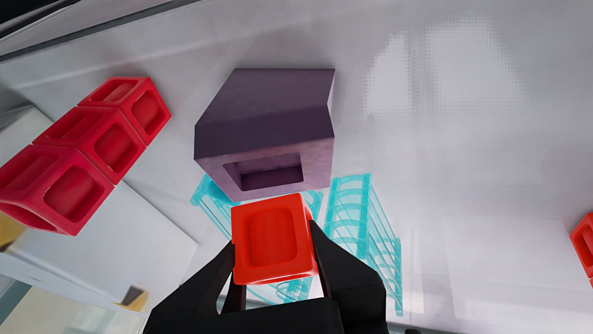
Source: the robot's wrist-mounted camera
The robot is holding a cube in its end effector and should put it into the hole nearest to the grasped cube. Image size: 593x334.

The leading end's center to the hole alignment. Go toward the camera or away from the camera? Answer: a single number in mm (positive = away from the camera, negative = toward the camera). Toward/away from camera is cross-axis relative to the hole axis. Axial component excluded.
-2
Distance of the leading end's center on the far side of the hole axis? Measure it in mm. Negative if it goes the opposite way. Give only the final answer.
2
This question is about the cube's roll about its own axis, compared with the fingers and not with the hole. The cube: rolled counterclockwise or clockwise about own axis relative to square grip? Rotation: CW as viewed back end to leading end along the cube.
counterclockwise
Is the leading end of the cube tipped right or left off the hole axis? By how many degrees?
0.7° left
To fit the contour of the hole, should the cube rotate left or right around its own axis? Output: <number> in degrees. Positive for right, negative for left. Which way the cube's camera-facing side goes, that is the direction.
7.5
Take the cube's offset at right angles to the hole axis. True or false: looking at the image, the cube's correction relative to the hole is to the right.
False
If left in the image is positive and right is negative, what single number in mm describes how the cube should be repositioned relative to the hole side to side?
+2 mm
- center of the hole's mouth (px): [267, 173]
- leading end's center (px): [274, 208]
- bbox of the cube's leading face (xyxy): [229, 190, 311, 222]
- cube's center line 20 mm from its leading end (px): [277, 238]
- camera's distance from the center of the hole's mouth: 19.1 cm
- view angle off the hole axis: 64.9°
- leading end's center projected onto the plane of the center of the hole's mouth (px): [270, 175]
